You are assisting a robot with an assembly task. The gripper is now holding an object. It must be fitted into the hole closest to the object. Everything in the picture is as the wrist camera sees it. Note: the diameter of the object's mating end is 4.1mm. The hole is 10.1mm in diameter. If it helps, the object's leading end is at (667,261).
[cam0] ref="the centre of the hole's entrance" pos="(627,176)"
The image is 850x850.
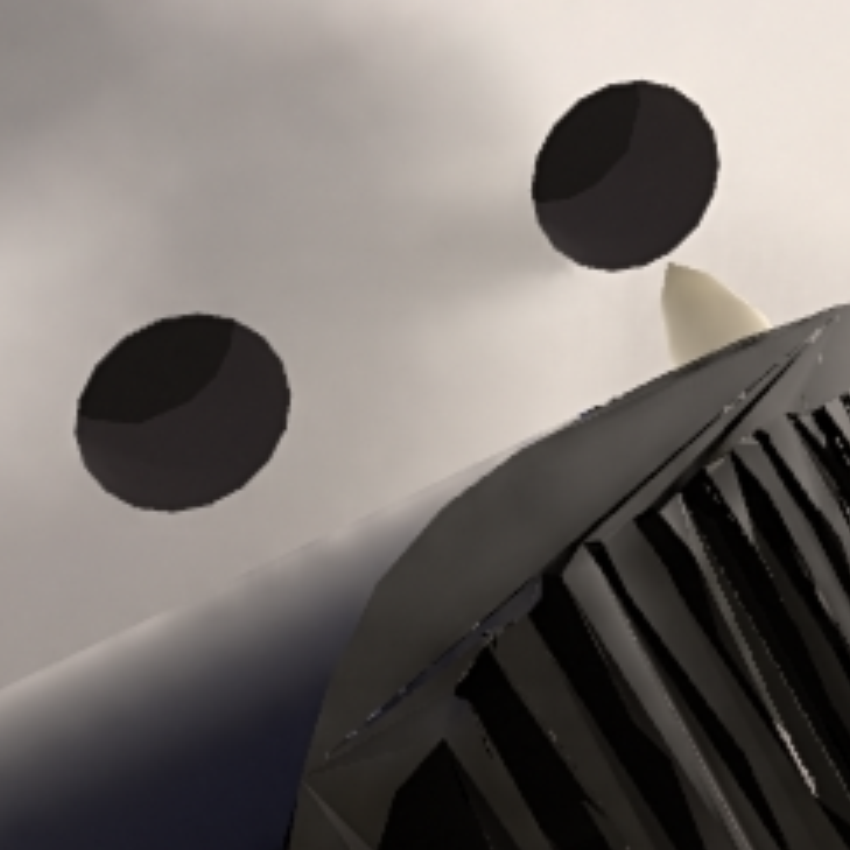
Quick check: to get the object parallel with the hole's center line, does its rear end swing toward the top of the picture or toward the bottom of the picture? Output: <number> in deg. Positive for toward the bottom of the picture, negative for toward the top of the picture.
-1.1
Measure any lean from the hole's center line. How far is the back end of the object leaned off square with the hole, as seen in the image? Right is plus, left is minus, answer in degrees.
-9.1°
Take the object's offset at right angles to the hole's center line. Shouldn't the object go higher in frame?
Yes
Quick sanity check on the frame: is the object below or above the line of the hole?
Below
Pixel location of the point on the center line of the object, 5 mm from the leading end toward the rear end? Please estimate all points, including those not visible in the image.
(691,301)
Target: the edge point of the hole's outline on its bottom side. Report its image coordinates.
(630,270)
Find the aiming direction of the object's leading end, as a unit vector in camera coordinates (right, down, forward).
[-0.32, -0.31, 0.90]
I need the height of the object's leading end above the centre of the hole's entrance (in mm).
4 mm
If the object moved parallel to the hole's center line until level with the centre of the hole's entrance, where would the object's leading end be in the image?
(639,236)
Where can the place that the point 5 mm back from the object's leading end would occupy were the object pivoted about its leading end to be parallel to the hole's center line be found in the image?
(707,296)
